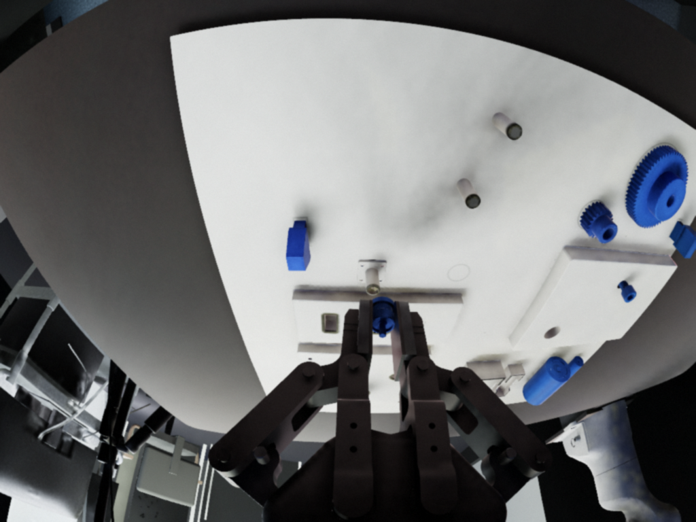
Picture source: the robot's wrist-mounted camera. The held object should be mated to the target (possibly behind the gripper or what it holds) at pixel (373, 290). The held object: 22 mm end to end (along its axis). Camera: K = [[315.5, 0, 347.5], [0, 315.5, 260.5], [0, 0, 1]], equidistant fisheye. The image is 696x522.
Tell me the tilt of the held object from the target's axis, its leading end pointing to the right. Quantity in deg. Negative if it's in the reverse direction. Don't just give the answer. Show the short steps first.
Leading end at (381, 305)
20 mm back along its center line: (382, 332)
If it were straight, that would be at (384, 335)
The difference has a component of 1.1 px to the left
At about 1.99 px/mm, that's 1.1 / 1.99 = 0.6 mm
Its rear end leans asin(0.6 / 20) = 2° that way, so its leading end points to the right
So: 2
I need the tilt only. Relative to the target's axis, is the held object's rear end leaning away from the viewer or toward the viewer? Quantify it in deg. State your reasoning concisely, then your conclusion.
Leading end at (381, 305)
20 mm back along its center line: (382, 332)
If it were straight, that would be at (384, 335)
The difference has a component of 2.3 px toward the viewer
At about 1.12 px/mm, that's 2.3 / 1.12 = 2.1 mm
Its rear end leans asin(2.1 / 20) = 6° that way, so its leading end points away from the viewer
So: toward, 6°
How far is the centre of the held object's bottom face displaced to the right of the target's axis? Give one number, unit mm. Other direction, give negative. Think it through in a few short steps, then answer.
Leading end at (381, 305), target at (373, 290)
Gap along the axis ≈ 14.0 mm
Pushed straight on, it lands at (380, 286)
Its miss has a component of 7.4 px to the right
Scale that way ≈ 1.72 px/mm
Offset = 7.4 / 1.72 = 4.3 mm
So: 4.3
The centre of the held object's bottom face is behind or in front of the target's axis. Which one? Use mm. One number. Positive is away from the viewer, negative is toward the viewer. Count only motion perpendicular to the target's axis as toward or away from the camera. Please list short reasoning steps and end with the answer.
Leading end at (381, 305), target at (373, 290)
Gap along the axis ≈ 14.0 mm
Pushed straight on, it lands at (380, 286)
Its miss has a component of 3.6 px toward the viewer
Scale that way ≈ 1.17 px/mm
Offset = 3.6 / 1.17 = 3.1 mm
So: -3.1
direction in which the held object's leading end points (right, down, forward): [0.05, -0.59, 0.81]
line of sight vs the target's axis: 47°
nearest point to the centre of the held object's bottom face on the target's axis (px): (374, 309)
